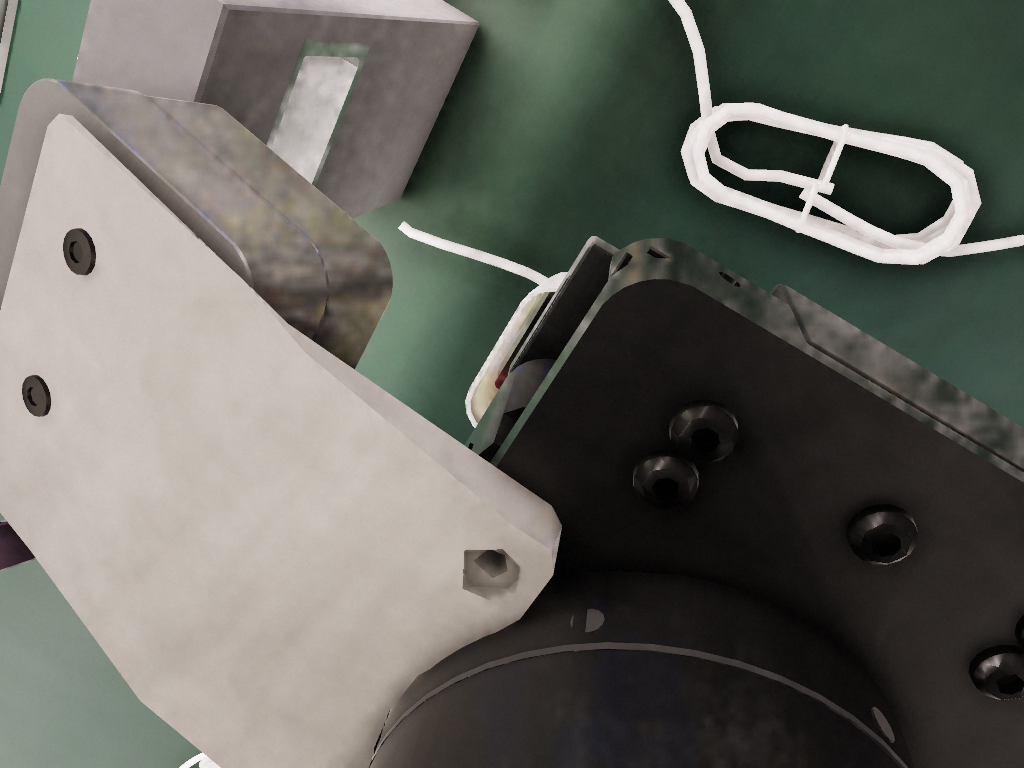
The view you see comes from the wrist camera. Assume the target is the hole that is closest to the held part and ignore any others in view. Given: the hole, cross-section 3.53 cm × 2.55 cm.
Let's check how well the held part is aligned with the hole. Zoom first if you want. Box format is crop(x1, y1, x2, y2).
crop(70, 0, 630, 560)
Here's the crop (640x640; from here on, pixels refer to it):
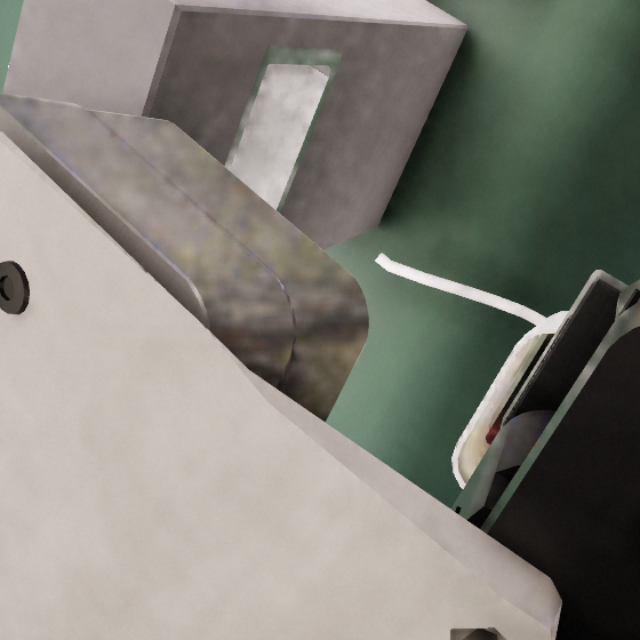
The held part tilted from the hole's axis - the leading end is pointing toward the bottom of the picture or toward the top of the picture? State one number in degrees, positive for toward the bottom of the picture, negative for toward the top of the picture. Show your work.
Leading end at (499, 380)
10 mm back along its center line: (546, 409)
If it were straight, that would be at (546, 409)
The difference has a component of 0.4 px toward the bottom of the picture
At about 5.51 px/mm, that's 0.4 / 5.51 = 0.1 mm
Its rear end leans asin(0.1 / 10) = 1° that way, so its leading end points toward the top of the picture
So: -1
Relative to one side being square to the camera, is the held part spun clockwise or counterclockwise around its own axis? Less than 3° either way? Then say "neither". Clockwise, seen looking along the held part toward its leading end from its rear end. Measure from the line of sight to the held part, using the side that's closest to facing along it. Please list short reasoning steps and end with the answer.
Across its leading end, its midline runs from (461, 443) to (539, 314)
Square to the camera, that would run from (457, 446) to (541, 313)
So it's rolled about 17° counterclockwise
So: Counterclockwise
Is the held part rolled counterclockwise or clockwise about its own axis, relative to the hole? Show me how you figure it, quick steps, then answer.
Across its leading end, its midline runs from (461, 443) to (539, 314)
Matched to the hole, that would run from (464, 440) to (537, 316)
So it's rolled about 7° clockwise
So: Clockwise
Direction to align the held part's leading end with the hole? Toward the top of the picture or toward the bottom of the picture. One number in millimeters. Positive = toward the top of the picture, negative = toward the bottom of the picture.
13.1
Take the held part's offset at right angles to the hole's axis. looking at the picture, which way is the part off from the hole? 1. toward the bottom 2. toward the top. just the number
1
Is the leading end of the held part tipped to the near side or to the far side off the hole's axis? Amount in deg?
Near side, 1°
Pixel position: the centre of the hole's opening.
(269, 153)
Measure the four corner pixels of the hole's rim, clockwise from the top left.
(268, 63), (335, 61), (270, 225), (201, 248)
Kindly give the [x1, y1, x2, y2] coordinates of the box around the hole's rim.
[201, 61, 335, 248]
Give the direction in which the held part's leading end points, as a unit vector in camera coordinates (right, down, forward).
[-0.85, -0.53, 0.02]
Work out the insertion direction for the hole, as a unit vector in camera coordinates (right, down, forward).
[-0.85, -0.53, 0.04]
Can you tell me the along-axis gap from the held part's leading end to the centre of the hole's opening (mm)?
57.8 mm
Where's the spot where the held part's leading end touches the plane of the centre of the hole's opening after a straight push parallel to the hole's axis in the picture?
(232, 215)
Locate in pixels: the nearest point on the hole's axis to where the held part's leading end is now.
(537, 318)
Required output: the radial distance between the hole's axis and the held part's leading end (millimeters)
13.1 mm
